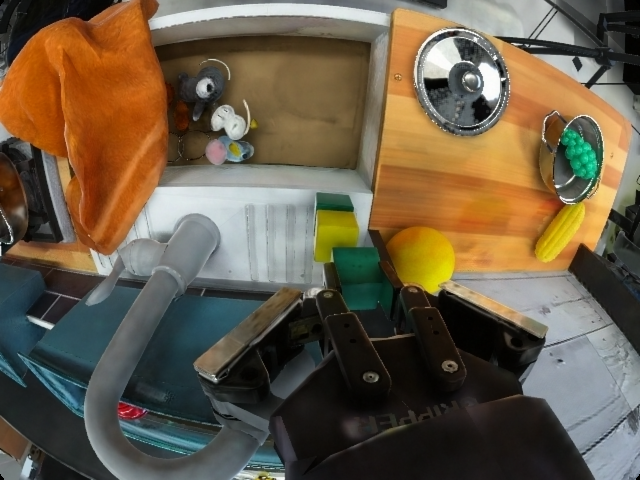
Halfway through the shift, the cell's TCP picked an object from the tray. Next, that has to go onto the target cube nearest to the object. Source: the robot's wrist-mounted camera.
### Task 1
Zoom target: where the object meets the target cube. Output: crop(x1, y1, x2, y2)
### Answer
crop(290, 190, 410, 310)
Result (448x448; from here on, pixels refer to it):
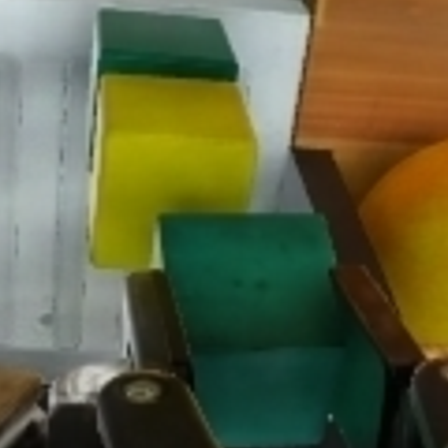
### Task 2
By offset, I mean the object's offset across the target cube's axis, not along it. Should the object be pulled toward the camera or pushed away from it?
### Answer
pulled
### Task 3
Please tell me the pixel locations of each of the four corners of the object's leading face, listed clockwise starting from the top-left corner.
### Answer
[157, 212], [323, 211], [293, 317], [143, 320]
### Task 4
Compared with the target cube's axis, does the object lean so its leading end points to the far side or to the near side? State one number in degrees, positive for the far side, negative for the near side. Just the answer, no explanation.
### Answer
-14.0
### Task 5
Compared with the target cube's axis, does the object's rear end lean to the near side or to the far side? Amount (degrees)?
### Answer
14.0° to the far side
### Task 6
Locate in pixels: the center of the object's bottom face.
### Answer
[230, 268]
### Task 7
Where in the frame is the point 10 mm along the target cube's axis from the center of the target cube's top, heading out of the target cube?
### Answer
[177, 240]
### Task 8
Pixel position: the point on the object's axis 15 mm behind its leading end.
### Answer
[241, 334]
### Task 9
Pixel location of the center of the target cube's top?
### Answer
[173, 210]
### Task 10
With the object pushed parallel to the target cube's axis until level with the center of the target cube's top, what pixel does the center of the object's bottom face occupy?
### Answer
[222, 232]
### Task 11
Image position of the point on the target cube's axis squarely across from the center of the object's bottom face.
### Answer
[178, 246]
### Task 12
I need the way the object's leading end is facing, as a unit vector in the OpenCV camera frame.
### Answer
[-0.05, -0.69, 0.72]
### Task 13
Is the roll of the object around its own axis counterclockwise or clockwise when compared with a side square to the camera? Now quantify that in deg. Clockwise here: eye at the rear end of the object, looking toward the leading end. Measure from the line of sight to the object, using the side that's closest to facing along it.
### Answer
14.5° clockwise
